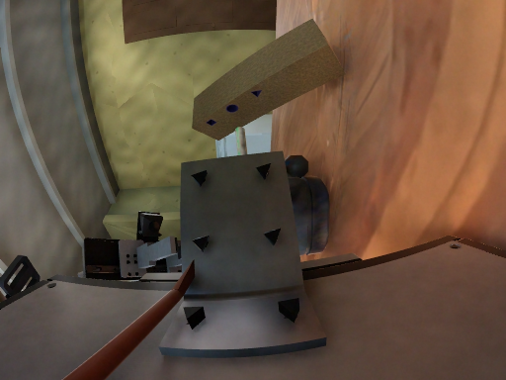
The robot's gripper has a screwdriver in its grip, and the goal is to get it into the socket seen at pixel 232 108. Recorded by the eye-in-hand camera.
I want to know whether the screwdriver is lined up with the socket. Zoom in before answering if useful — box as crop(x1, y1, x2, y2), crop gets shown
crop(180, 80, 280, 180)
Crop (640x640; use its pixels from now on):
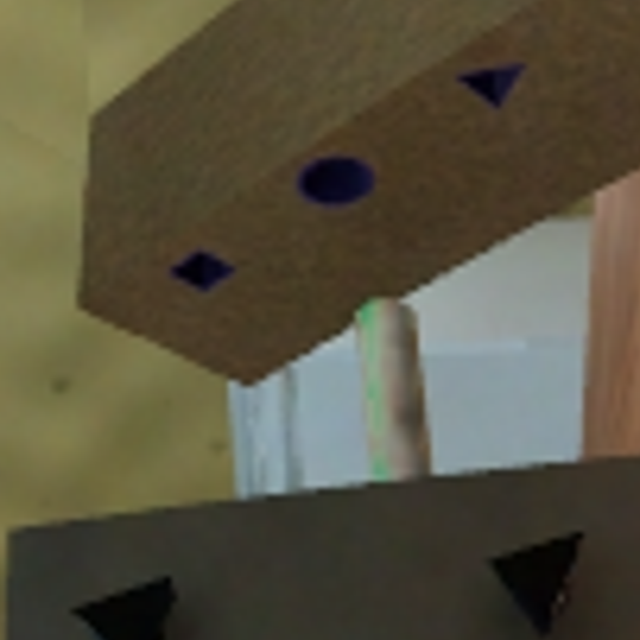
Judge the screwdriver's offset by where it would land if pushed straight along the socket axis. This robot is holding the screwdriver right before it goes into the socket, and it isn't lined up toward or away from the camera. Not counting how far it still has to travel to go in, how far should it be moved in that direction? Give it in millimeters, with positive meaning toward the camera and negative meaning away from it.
+9.6 mm
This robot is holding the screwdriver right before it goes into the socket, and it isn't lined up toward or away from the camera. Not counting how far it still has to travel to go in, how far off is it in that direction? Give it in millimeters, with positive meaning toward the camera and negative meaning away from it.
-9.6 mm
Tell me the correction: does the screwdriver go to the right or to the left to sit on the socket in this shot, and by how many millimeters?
To the left, 5.3 millimeters
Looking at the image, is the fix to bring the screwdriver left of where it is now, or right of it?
The fix is to bring it left.
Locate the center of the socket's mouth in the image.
(335, 181)
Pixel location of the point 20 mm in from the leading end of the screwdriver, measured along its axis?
(397, 444)
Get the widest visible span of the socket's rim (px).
68 px
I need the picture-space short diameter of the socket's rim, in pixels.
43 px
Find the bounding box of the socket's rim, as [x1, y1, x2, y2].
[301, 159, 369, 203]
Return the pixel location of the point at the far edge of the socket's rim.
(337, 203)
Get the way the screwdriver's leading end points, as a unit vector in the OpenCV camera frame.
[-0.10, -0.92, 0.37]
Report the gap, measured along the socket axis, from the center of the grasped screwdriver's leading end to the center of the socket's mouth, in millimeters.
15.6 mm
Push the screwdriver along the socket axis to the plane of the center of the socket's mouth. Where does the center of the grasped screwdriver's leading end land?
(378, 223)
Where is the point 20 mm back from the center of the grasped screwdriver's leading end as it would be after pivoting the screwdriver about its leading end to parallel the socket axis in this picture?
(395, 447)
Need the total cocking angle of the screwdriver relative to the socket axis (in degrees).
2.2°
